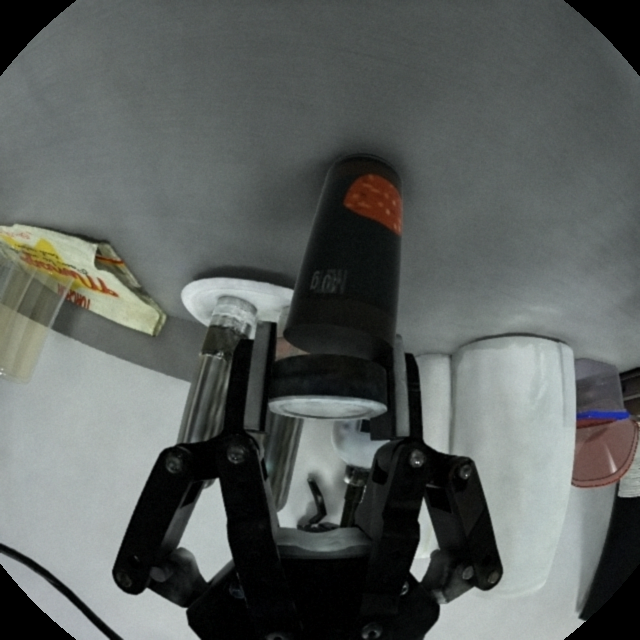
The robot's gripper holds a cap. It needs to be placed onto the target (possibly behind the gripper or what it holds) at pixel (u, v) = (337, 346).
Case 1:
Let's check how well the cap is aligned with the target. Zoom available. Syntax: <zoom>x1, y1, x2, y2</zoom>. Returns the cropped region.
<zoom>230, 240, 420, 430</zoom>
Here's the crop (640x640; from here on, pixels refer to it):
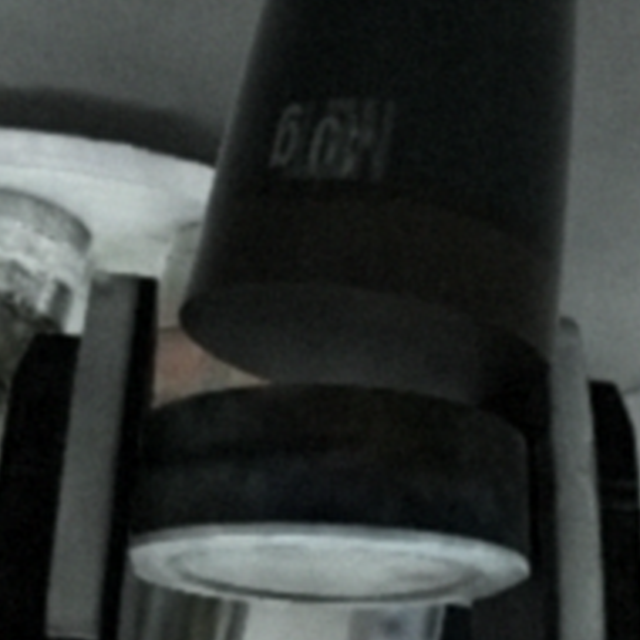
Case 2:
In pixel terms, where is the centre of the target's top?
(362, 358)
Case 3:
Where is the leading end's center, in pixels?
(327, 455)
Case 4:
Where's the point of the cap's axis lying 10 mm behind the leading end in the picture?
(324, 550)
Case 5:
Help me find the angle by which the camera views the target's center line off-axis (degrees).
73
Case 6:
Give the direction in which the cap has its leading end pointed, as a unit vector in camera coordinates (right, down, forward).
[0.05, -0.88, 0.48]
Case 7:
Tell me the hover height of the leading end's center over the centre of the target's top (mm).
10.9
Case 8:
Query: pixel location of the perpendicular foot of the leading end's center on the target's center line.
(344, 458)
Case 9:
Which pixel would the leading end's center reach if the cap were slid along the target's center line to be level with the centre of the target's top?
(346, 356)
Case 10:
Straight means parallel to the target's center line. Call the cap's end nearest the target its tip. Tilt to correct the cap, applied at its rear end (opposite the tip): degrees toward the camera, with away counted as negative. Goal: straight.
-6°
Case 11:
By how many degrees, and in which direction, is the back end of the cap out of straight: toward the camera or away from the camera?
6°, toward the camera
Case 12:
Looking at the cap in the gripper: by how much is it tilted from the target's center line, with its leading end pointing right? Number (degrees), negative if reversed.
-8
